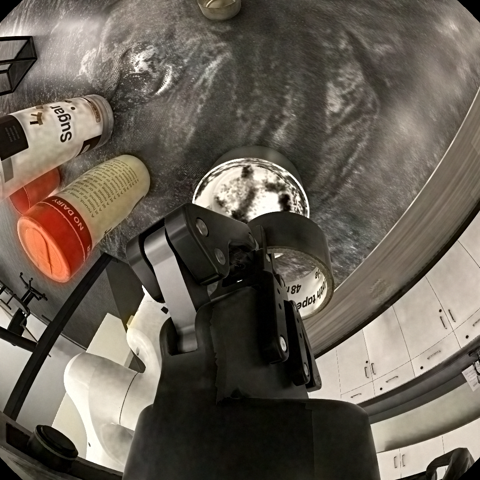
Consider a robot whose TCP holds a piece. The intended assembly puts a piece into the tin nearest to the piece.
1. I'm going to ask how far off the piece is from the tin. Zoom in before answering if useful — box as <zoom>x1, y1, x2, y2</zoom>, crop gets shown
<zoom>200, 90, 480, 370</zoom>
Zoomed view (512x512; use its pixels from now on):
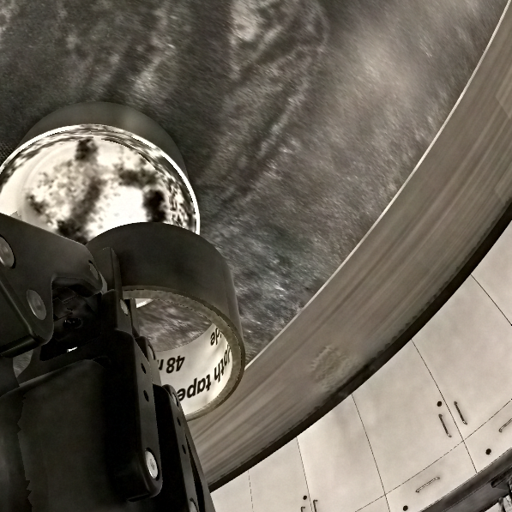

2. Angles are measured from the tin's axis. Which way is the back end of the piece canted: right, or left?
It's canted left.

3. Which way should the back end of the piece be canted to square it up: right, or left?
It should be canted right.

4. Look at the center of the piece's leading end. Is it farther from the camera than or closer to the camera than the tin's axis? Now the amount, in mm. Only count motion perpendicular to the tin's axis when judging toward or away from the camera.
Farther, 21 mm
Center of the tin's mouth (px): [90, 231]
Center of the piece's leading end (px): [149, 297]
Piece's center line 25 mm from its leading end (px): [146, 330]
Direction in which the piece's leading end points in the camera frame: [0.19, -0.57, 0.80]
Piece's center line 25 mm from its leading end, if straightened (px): [150, 331]
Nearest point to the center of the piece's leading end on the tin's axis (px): [85, 259]
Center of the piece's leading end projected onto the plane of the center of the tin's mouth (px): [148, 267]
